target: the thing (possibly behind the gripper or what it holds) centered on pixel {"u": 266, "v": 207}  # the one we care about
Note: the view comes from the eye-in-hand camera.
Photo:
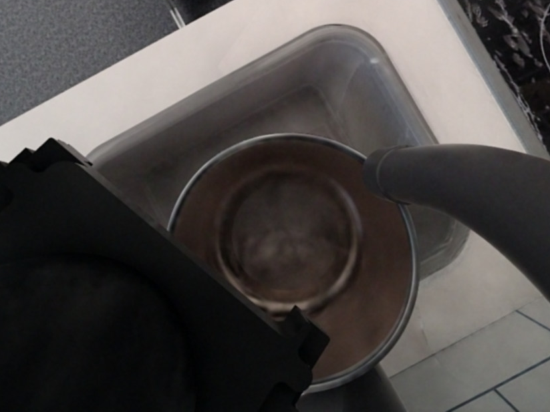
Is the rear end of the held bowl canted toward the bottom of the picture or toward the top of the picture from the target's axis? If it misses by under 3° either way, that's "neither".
neither
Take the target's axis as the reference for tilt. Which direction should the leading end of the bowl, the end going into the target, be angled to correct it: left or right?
left
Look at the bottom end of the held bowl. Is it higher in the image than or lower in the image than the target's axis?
lower
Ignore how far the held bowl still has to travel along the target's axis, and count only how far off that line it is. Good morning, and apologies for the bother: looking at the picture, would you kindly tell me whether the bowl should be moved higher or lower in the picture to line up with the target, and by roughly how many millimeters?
Higher, by 17.1 mm
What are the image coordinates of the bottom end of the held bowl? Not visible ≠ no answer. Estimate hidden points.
[284, 236]
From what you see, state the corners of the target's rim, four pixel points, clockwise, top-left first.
[64, 178], [354, 22], [476, 237], [175, 398]
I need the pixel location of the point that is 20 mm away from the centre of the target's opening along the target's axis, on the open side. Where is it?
[266, 212]
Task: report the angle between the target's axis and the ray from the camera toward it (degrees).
8.1
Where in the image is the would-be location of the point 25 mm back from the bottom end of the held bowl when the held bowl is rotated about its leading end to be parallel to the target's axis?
[287, 247]
